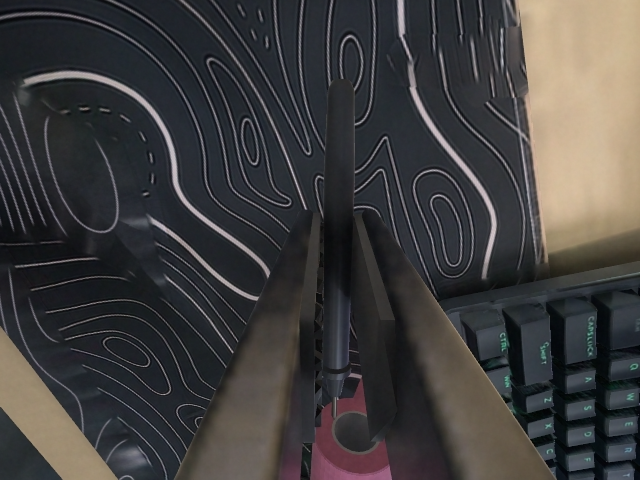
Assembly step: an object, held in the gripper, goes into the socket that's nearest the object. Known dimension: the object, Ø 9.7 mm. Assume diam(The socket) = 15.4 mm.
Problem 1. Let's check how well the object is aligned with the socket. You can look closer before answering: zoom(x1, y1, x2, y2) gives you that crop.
zoom(210, 250, 440, 480)
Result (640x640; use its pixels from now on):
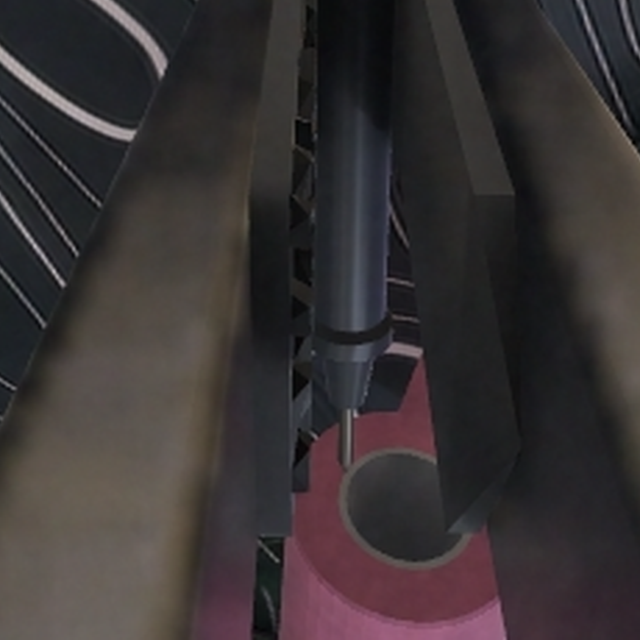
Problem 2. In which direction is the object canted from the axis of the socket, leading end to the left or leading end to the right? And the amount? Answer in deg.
right, 4°
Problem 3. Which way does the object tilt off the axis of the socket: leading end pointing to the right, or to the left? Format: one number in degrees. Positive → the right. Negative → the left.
4
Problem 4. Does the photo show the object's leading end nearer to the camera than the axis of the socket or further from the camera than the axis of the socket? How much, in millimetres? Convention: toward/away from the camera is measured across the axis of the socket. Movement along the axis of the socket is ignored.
nearer, 9.0 mm
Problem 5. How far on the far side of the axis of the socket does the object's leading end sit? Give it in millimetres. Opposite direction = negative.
-9.0
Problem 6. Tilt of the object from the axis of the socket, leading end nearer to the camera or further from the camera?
nearer
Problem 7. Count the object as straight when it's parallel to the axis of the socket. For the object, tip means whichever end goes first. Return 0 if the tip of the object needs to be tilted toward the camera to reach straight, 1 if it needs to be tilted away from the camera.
1
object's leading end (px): (345, 474)
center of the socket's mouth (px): (406, 504)
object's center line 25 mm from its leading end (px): (349, 276)
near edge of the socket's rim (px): (402, 560)
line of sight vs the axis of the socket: 41°
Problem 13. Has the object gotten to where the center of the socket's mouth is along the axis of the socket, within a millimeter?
no
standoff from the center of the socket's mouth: 13.3 mm
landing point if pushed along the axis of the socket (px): (337, 558)
